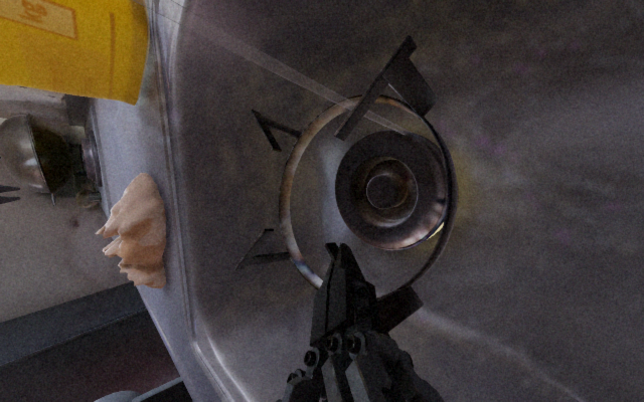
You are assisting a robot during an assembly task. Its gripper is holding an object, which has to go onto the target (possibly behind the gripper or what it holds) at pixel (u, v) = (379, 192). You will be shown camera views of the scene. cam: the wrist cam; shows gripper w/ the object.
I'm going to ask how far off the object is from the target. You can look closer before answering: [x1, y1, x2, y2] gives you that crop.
[230, 40, 570, 380]
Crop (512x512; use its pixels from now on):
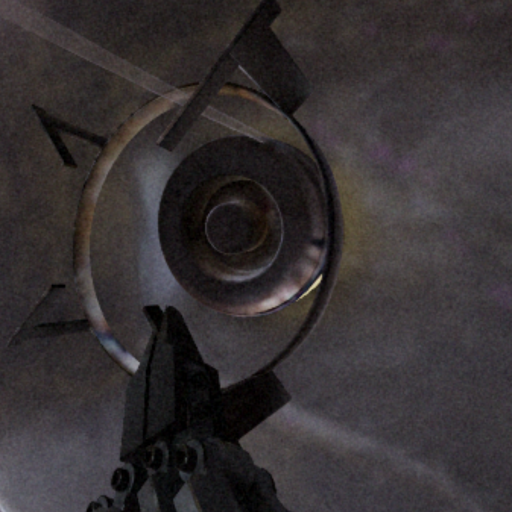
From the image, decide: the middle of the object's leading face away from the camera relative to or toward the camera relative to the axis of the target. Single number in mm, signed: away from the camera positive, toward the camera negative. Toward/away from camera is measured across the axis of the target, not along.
-0.3
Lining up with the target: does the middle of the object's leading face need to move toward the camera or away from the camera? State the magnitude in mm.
away, 0.3 mm
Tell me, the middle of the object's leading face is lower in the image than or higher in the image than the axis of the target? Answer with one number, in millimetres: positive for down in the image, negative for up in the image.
-0.6
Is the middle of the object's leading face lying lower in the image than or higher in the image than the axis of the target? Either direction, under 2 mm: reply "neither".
neither
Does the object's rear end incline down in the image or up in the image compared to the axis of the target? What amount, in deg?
up, 12.1 degrees
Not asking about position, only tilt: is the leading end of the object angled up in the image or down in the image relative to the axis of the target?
down
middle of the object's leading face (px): (178, 237)
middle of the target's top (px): (225, 229)
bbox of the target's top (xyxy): [168, 155, 301, 298]
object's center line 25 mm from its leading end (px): (152, 233)
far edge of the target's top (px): (170, 240)
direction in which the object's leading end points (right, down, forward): [0.68, 0.09, 0.73]
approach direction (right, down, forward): [0.67, -0.13, 0.73]
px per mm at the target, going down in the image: 1.3
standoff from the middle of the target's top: 64.1 mm
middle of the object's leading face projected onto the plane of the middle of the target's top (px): (226, 228)
